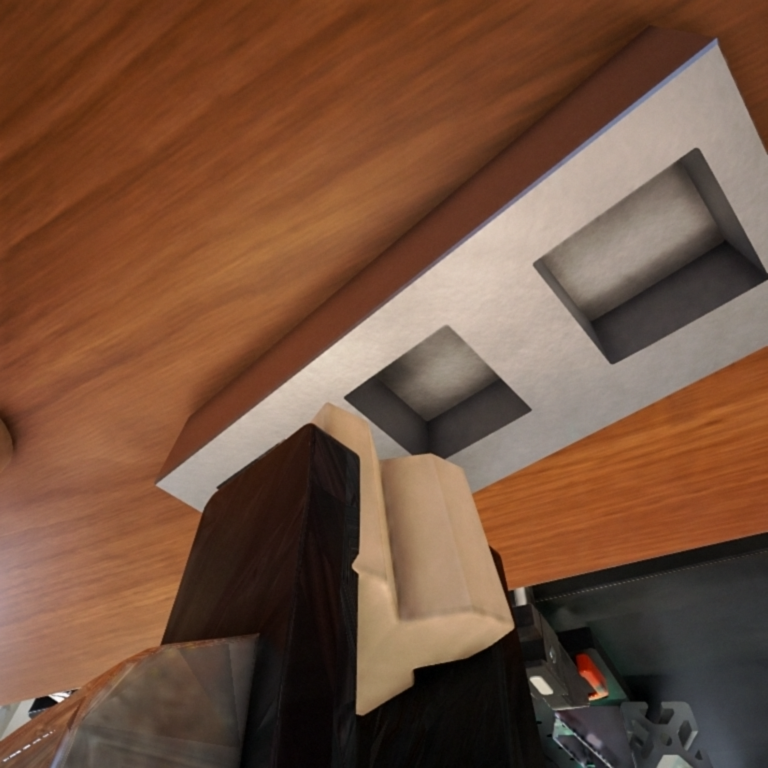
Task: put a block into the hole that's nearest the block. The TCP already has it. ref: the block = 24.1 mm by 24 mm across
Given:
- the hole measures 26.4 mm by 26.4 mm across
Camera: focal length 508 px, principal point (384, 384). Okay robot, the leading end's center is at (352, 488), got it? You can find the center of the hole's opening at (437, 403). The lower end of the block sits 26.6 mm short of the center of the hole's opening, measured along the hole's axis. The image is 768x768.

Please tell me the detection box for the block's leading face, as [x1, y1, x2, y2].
[240, 397, 464, 558]
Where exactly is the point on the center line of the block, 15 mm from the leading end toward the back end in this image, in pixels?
(357, 576)
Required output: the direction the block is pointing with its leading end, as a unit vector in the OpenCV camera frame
[-0.10, -0.56, 0.82]
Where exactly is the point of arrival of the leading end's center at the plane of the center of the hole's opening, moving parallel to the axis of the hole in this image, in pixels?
(367, 378)
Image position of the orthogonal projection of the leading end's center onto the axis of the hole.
(441, 516)
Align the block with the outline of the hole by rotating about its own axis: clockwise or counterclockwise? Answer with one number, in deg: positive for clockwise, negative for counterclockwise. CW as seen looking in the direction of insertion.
+10.8
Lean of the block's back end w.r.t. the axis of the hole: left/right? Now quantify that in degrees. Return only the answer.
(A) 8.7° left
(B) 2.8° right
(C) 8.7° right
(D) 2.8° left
C
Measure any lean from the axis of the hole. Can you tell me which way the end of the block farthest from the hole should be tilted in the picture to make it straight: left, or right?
Left
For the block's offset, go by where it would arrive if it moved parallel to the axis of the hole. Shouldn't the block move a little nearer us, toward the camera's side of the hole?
No
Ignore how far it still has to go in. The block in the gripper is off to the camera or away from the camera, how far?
To the camera, 5 mm.
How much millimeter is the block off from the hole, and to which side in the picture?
14 mm to the left
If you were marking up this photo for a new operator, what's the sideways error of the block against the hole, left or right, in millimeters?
Left, 14 mm
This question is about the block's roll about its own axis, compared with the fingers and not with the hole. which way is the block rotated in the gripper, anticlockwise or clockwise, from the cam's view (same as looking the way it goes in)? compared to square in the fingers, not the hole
anticlockwise
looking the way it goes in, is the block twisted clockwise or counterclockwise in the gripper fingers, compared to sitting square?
counterclockwise
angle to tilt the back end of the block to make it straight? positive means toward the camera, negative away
-4.3°
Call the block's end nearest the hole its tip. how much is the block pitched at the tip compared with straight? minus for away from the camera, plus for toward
-4.3°
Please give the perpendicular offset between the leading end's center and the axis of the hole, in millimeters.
15
